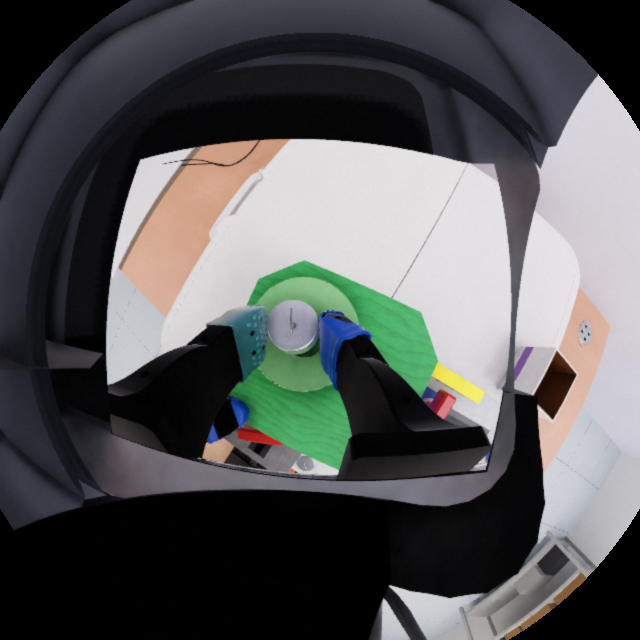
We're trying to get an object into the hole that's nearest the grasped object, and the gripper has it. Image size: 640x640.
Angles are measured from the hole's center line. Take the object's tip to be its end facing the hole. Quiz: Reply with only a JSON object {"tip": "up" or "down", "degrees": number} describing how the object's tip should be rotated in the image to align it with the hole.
{"tip": "up", "degrees": 8}
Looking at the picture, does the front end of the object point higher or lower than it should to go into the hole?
lower
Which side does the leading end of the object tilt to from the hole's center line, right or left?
Left
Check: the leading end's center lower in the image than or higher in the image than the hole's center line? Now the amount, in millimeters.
Higher, 1.4 mm
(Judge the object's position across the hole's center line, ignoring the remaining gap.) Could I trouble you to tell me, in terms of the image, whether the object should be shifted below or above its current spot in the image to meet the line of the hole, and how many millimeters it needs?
Below, 1.4 mm
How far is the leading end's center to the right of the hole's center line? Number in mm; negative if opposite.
0.8
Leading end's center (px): (295, 330)
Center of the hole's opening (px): (300, 334)
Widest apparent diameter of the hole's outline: 50 px
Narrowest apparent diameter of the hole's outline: 48 px
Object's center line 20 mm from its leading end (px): (291, 322)
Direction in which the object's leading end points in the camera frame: [-0.01, 0.22, 0.98]
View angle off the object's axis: 11°
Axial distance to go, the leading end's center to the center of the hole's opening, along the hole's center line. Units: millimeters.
Can't tell exactly when looking along the axis: about 13 to 29 mm. A look from the side would help.
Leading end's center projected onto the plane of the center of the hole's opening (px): (302, 331)
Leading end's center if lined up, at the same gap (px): (293, 333)
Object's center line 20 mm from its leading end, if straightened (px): (284, 329)
